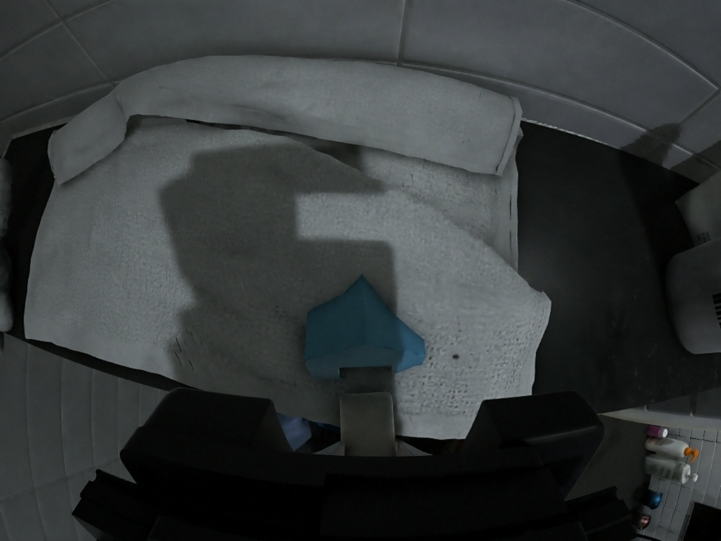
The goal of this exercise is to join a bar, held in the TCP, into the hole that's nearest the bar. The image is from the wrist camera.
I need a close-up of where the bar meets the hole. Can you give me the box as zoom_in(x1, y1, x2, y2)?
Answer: zoom_in(310, 360, 450, 500)
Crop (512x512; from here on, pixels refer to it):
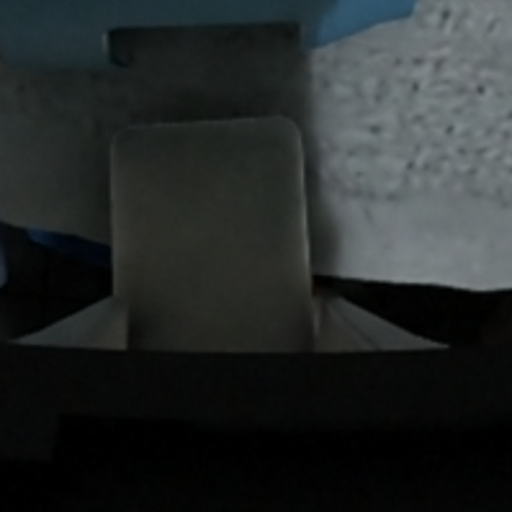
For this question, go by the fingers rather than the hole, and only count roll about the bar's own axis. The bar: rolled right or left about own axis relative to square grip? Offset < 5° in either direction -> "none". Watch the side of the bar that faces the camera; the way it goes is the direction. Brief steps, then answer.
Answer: Across its leading end, its midline runs from (120, 135) to (295, 122)
Square in the fingers, that would run from (119, 133) to (295, 125)
So it's rolled about 7° left
Final answer: left
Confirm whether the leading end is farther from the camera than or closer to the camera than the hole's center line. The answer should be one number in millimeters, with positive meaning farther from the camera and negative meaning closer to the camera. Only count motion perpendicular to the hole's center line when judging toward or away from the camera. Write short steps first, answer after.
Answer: Leading end at (207, 130), hole at (203, 45)
Gap along the axis ≈ 11.6 mm
Pushed straight in, it lands at (204, 54)
Its miss has a component of 8.6 px farther from the camera
Scale that way ≈ 2.56 px/mm
Offset = 8.6 / 2.56 = 3.4 mm
Final answer: 3.4
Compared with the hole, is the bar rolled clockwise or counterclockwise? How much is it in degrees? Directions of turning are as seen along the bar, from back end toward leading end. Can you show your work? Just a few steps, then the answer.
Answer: Across its leading end, its midline runs from (120, 135) to (295, 122)
Matched to the hole, that would run from (119, 132) to (295, 126)
So it's rolled about 7° counterclockwise
Final answer: 7° counterclockwise
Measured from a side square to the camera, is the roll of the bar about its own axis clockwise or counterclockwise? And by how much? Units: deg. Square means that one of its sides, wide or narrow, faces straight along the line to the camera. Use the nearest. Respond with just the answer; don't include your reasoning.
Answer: 6° counterclockwise
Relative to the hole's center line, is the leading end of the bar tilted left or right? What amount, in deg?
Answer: 0°
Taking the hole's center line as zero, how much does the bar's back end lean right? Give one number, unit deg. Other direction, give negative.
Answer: 0
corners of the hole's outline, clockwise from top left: (100, 27), (306, 19), (298, 61), (107, 68)
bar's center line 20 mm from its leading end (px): (213, 268)
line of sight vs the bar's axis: 72°
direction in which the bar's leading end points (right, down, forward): [-0.03, -0.77, 0.63]
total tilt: 0°
